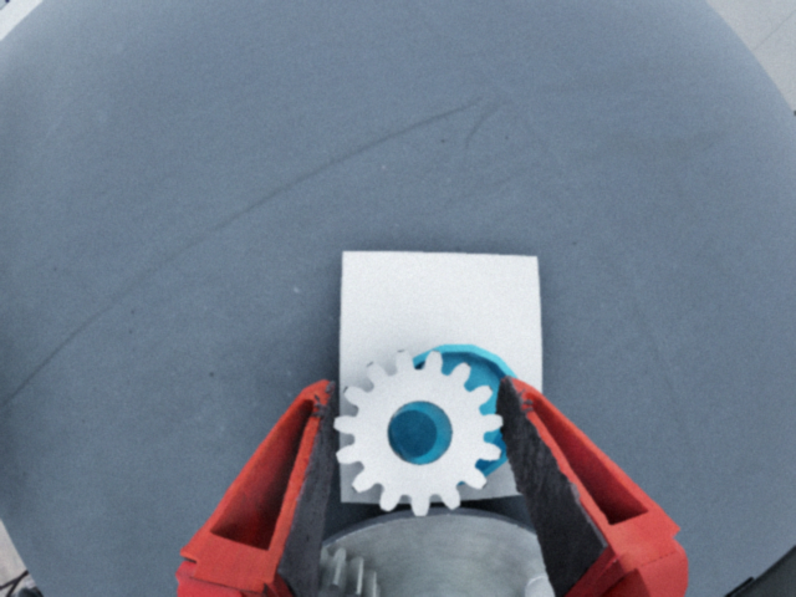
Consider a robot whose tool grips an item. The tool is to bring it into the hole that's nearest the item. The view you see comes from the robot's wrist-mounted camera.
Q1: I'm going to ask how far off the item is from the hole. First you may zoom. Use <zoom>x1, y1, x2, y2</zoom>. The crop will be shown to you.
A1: <zoom>250, 160, 670, 580</zoom>
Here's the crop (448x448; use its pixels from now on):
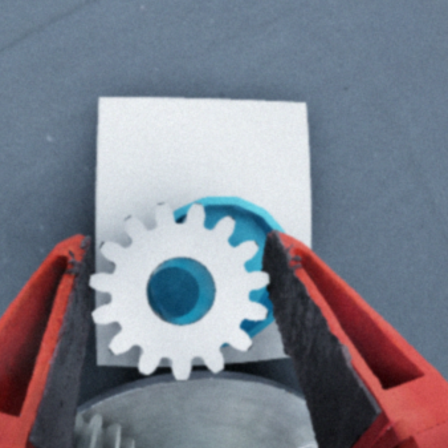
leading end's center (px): [173, 292]
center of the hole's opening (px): [220, 274]
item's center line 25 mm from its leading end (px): [181, 291]
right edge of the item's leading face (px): [244, 289]
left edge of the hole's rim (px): [149, 275]
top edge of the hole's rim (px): [220, 203]
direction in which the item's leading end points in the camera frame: [-0.03, 0.38, 0.92]
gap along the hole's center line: 9.5 mm
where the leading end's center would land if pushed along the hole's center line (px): [170, 285]
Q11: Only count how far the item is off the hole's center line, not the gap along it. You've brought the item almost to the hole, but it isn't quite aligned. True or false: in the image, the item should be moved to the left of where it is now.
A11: False
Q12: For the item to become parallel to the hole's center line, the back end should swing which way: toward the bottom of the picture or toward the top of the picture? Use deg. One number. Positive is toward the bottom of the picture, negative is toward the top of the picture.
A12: 14
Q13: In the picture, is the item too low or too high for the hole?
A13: It's too low in the picture.
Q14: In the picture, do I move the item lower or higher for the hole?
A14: Move it higher in the picture.
